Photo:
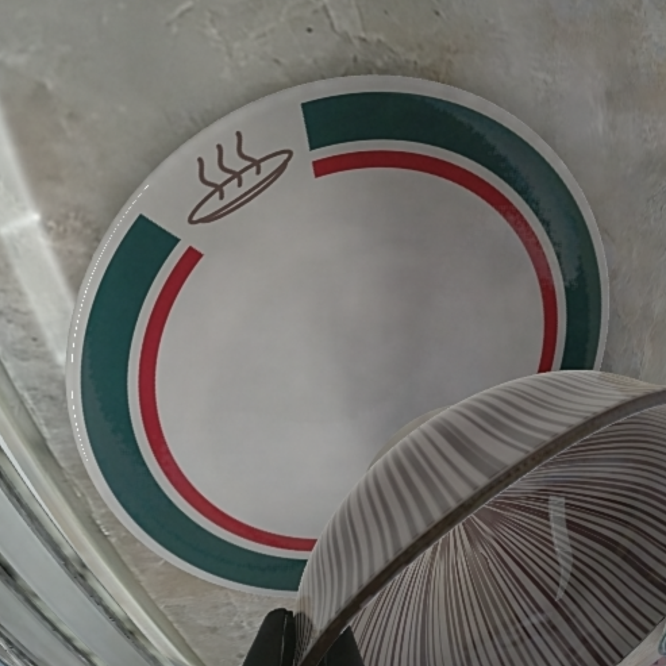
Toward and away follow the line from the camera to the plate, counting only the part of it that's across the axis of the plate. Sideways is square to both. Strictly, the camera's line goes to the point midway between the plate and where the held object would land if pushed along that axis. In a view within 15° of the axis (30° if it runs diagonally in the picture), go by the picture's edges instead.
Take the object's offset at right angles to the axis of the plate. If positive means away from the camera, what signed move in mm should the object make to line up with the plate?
-17.3 mm

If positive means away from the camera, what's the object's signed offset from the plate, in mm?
+17.3 mm

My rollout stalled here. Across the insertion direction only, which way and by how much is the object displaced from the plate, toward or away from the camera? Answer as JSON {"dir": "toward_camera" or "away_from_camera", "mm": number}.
{"dir": "away_from_camera", "mm": 17.3}
